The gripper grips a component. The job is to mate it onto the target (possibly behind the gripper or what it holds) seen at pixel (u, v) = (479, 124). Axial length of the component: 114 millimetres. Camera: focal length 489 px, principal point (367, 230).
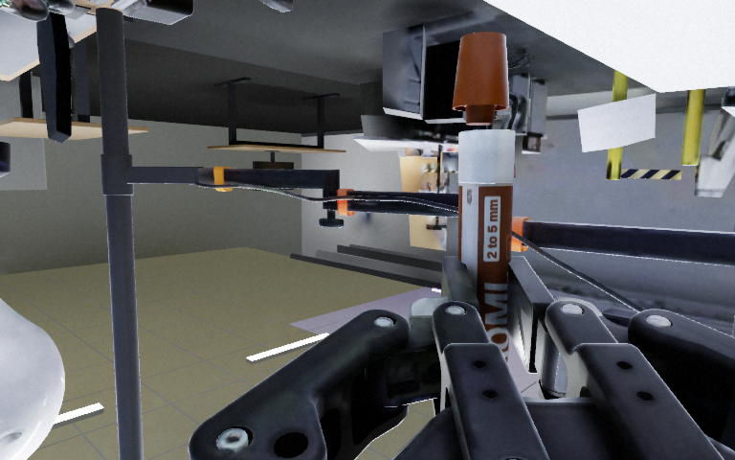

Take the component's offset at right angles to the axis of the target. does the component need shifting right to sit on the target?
no

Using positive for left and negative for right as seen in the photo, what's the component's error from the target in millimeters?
-2.3 mm
